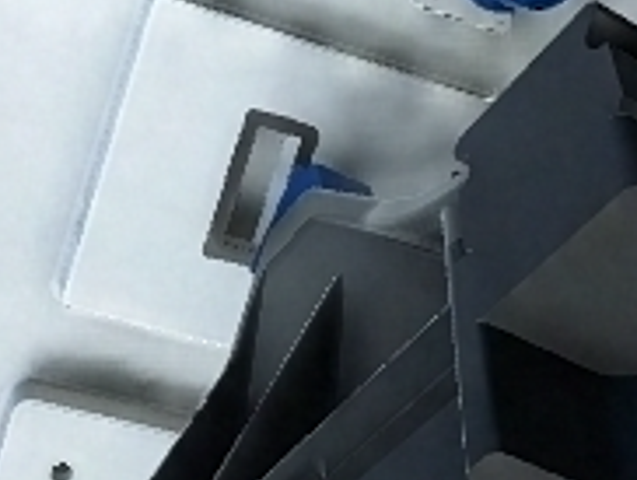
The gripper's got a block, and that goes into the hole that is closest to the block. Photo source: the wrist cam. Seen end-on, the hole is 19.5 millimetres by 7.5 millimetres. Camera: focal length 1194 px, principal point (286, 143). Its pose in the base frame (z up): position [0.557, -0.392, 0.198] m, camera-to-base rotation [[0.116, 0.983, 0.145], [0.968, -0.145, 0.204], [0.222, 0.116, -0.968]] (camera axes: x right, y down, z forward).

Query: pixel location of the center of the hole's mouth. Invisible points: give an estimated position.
(262, 191)
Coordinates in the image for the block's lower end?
(290, 224)
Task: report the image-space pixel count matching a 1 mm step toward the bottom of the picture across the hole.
6.3
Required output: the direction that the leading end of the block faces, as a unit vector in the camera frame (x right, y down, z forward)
[-0.29, -0.14, 0.95]
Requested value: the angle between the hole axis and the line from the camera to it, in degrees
14.7
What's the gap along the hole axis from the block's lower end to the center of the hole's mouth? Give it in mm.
Can't tell exactly from nearly end-on: roughly 0 to 10 mm. A side view would help.
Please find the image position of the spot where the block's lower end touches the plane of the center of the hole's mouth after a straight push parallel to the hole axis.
(289, 223)
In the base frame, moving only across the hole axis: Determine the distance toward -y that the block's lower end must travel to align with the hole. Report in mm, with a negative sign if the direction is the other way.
3.8
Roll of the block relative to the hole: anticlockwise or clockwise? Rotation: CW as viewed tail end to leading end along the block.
Clockwise
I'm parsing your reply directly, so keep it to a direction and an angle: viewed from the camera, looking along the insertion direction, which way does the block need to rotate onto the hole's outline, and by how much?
counterclockwise 7.1°
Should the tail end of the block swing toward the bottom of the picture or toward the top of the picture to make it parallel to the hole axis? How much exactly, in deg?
Hard to tell from this view: probably between 25.0° up and 3.0° down. A closer look or another angle would help.
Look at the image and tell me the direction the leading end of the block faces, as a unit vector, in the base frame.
[-0.04, -0.07, -1.00]
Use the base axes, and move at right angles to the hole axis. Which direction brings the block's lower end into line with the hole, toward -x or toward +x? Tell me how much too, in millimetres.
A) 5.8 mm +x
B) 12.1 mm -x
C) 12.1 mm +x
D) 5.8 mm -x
D
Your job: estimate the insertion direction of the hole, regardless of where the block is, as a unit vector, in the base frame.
[0.00, 0.00, -1.00]
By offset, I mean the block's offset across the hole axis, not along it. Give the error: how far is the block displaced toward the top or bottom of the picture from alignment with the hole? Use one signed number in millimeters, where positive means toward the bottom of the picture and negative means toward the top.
+5.3 mm
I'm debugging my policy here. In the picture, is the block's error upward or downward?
Downward
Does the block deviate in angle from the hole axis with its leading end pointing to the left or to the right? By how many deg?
Can't tell exactly from this view: probably between 25.0° left and 2.0° right. A closer look or another angle would help.
